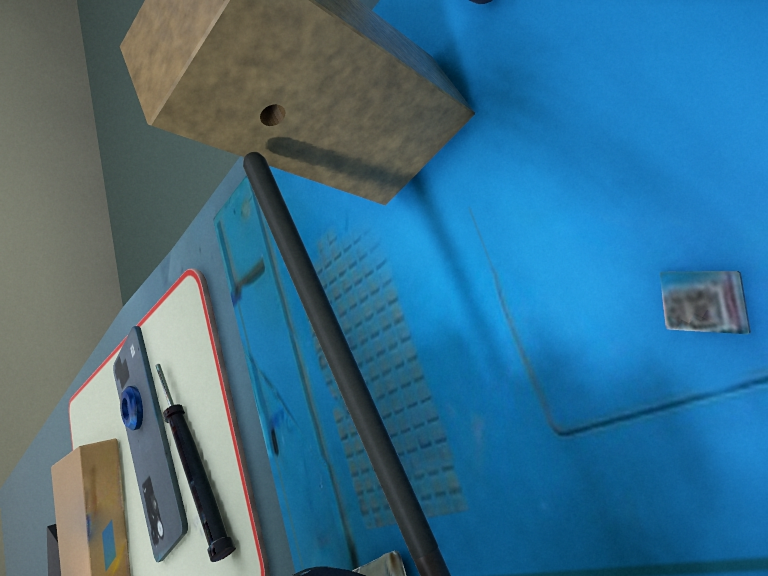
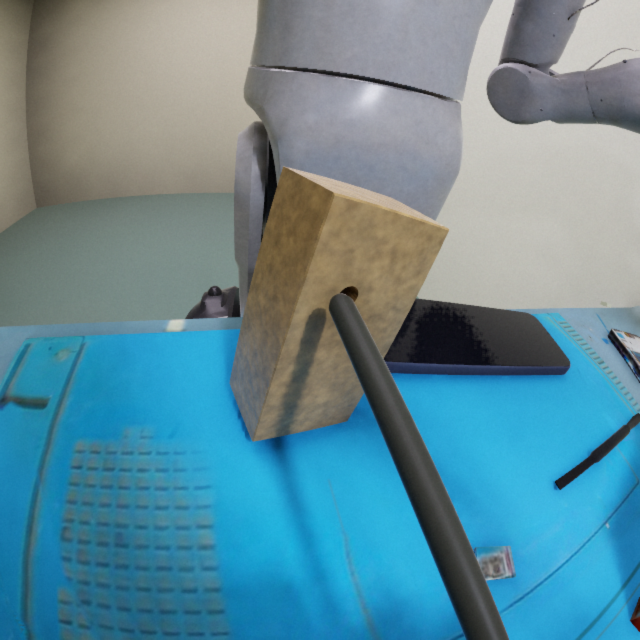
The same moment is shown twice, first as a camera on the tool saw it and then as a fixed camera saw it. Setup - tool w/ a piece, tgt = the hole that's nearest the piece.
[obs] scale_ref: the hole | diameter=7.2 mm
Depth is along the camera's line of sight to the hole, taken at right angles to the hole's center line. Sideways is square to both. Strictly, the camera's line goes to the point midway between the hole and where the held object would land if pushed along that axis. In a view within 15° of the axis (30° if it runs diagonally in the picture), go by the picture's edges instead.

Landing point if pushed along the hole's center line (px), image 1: (242, 136)
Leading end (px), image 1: (250, 154)

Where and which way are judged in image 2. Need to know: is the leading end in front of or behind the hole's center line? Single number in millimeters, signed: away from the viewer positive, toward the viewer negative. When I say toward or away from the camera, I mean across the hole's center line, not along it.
-10

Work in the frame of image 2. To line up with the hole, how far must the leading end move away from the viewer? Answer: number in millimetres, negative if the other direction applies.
10
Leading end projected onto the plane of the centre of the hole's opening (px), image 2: (324, 283)
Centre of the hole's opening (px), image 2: (347, 297)
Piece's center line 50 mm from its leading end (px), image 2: (428, 496)
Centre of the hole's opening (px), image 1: (272, 115)
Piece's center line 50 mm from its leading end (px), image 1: (323, 320)
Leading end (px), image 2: (337, 298)
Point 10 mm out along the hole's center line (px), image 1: (285, 140)

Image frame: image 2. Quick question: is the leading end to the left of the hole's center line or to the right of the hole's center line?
Left

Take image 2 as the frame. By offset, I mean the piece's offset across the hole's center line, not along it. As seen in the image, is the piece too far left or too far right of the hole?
Too far left

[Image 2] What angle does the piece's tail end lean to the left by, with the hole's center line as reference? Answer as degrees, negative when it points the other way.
11.9

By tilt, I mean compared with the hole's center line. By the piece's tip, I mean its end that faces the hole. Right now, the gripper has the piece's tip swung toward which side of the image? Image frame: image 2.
Right
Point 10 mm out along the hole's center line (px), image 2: (366, 317)
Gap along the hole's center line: 7 mm

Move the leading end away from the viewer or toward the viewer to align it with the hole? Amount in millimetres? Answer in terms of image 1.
Toward, 2 mm

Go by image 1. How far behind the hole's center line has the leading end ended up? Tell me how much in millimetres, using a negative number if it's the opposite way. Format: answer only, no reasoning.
2

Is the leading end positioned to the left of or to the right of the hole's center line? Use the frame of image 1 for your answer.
Left

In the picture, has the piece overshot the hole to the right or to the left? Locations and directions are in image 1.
It has overshot to the left.
